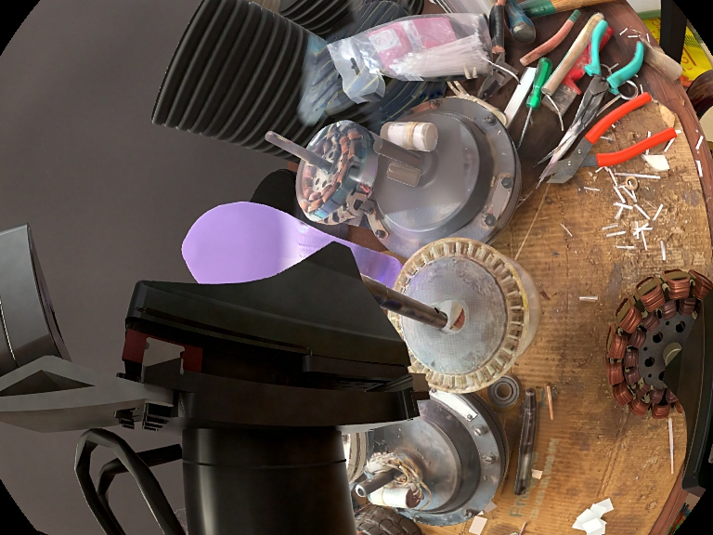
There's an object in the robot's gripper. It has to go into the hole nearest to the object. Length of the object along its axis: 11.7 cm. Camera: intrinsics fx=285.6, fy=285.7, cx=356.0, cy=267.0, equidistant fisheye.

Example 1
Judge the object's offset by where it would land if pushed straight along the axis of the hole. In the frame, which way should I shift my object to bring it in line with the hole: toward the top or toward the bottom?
top
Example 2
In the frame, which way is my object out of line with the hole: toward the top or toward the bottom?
bottom
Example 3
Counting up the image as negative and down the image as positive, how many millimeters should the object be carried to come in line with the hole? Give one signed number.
-1.8 mm
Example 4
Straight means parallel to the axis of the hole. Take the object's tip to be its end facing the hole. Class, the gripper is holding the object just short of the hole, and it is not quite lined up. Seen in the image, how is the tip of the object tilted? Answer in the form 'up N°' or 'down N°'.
down 19°
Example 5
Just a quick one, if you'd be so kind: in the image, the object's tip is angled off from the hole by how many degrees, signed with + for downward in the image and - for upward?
+19°
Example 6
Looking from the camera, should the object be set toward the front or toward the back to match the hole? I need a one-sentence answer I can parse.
It should be set toward the front.
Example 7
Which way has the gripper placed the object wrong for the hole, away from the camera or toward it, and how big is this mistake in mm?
Away from the camera, 6.2 mm.
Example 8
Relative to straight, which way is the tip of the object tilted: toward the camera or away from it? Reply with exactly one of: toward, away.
toward
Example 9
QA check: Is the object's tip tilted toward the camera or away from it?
The tip is tilted 6° toward the camera.
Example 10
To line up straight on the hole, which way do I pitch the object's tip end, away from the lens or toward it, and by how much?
Away from the lens, 6°
